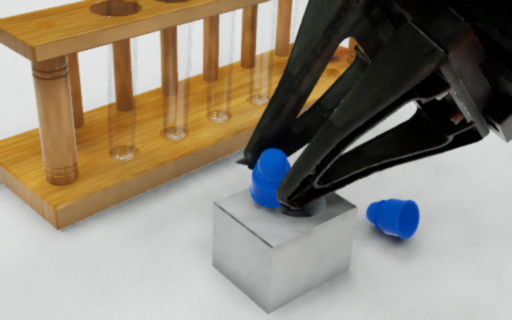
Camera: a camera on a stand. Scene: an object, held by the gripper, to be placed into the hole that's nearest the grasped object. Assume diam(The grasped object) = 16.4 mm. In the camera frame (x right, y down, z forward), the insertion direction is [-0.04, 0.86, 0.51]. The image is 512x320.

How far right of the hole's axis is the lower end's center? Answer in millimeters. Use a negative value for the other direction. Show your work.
Lower end at (271, 191), hole at (298, 201)
Gap along the axis ≈ 4.0 mm
Pushed straight in, it lands at (271, 199)
Its miss has a component of 26.8 px left
Scale that way ≈ 2.63 px/mm
Offset = 26.8 / 2.63 = 10.2 mm
So: -10.2
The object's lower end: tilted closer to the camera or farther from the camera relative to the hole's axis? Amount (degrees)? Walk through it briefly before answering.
If it were straight, the object would be seen about 57° from end-on
It's seen about 39° from end-on
Its top leans 57 - 39 = 18° closer to the camera, so its lower end points farther from the camera
So: 18° farther
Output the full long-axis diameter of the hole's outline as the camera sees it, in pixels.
56
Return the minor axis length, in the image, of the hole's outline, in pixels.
31
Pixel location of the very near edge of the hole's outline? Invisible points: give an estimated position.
(297, 217)
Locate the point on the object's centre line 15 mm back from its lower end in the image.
(273, 164)
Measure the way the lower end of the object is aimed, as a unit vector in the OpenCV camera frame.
[-0.01, 0.66, 0.75]
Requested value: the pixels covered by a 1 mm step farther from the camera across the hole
1.5
